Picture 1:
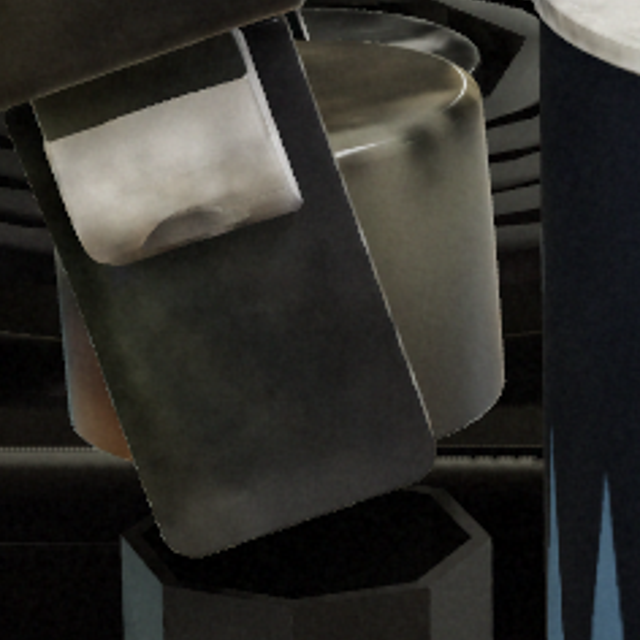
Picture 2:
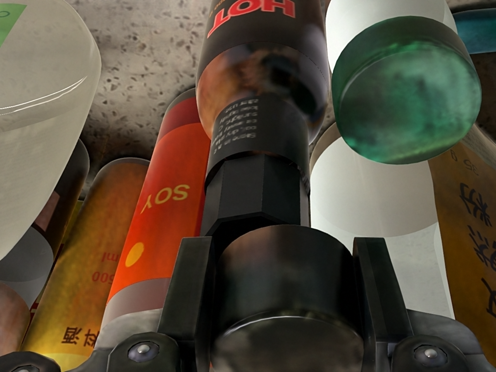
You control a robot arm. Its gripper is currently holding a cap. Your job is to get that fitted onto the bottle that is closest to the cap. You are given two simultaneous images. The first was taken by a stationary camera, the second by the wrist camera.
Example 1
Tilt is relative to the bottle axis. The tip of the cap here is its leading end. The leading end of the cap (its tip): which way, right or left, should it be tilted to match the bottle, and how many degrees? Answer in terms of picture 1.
Left, 3°

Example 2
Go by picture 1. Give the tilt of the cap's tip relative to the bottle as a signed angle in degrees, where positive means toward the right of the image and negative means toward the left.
+3°

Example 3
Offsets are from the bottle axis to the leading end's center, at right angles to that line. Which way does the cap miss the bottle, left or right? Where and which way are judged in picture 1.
left

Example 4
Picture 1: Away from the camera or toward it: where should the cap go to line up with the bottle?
Toward it

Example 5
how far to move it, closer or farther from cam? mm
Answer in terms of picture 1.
closer, 8.0 mm
